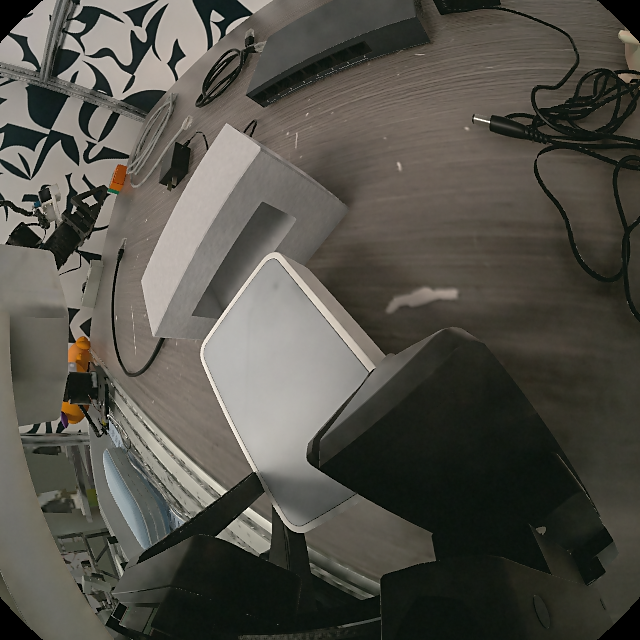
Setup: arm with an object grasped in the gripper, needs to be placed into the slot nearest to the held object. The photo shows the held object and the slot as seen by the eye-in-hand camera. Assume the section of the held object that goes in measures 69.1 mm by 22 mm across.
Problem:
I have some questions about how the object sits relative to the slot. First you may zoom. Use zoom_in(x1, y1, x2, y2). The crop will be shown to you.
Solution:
zoom_in(0, 120, 370, 490)
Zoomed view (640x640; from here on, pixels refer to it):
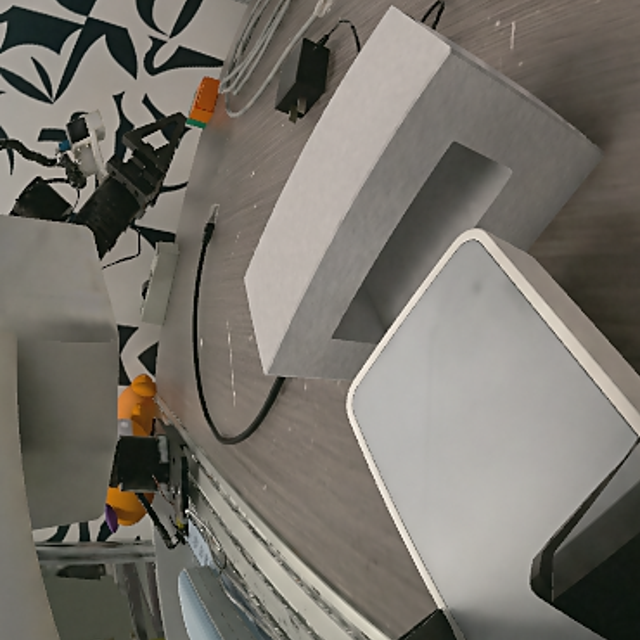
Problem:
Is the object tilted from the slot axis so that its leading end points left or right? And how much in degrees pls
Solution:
1.4 degrees left
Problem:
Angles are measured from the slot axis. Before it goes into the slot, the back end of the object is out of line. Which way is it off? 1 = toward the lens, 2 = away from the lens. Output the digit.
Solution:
1
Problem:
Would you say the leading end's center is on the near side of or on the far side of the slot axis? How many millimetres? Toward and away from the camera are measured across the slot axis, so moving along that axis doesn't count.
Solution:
11.6 mm to the far side
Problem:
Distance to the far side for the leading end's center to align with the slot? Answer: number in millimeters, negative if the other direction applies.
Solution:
-11.6
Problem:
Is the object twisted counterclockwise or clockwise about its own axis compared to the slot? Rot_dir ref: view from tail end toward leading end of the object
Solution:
clockwise
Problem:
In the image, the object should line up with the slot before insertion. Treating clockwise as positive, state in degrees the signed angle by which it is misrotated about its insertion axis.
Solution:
+5.9°
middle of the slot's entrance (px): (416, 256)
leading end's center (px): (426, 323)
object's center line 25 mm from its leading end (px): (463, 384)
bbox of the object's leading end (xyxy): [345, 226, 514, 399]
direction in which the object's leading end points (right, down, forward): [-0.53, -0.67, 0.52]
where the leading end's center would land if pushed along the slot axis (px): (409, 291)
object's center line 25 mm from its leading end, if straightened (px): (462, 388)
